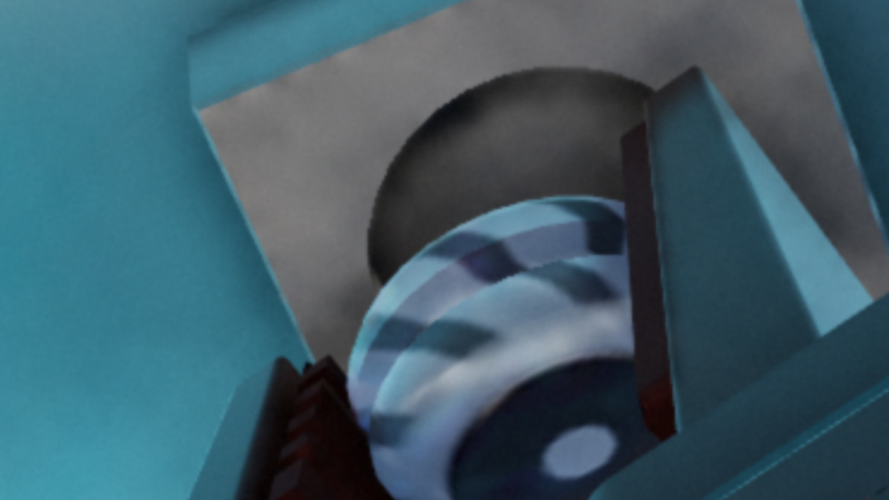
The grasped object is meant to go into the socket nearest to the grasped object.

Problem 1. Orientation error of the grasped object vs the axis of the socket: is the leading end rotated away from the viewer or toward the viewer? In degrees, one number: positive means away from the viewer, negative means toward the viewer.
-25
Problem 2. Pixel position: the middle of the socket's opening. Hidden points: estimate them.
[553, 242]
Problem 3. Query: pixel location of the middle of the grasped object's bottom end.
[514, 305]
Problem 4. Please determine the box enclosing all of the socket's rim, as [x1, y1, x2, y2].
[368, 66, 735, 409]
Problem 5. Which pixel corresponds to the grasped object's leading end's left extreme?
[360, 367]
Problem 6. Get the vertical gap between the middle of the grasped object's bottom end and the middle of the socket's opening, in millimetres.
8 mm
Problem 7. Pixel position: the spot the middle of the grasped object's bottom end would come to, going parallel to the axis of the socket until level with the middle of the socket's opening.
[497, 250]
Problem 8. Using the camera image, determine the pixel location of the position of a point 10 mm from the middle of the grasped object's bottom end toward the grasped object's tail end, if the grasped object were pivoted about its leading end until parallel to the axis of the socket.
[537, 377]
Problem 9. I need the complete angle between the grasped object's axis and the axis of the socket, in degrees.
25 degrees
